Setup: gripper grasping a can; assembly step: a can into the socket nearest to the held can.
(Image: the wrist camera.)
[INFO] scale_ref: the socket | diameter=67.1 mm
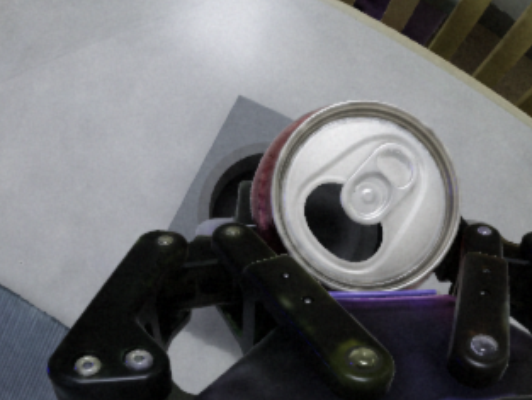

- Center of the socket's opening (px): [270, 211]
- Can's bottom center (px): [317, 230]
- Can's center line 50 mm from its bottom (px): [331, 221]
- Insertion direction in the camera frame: [-0.03, 0.23, 0.97]
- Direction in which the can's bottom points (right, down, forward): [0.04, 0.20, 0.98]
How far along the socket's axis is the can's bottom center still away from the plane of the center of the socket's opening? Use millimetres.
Unclear when looking along the axis: probably 0 to 20 mm. A side view would help.
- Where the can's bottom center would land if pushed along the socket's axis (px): [315, 231]
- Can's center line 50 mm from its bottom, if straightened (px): [338, 217]
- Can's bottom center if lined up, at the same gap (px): [270, 210]
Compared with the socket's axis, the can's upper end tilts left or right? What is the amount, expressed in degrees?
Left, 4°
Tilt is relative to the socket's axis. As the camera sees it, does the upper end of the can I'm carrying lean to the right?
No
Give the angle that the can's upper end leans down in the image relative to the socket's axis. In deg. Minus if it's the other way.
2
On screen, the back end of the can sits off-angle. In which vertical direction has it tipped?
Down
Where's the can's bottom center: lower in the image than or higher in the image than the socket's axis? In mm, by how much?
Lower, 10.9 mm
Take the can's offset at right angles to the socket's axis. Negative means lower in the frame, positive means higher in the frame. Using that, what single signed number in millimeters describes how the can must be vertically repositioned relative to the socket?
+10.9 mm
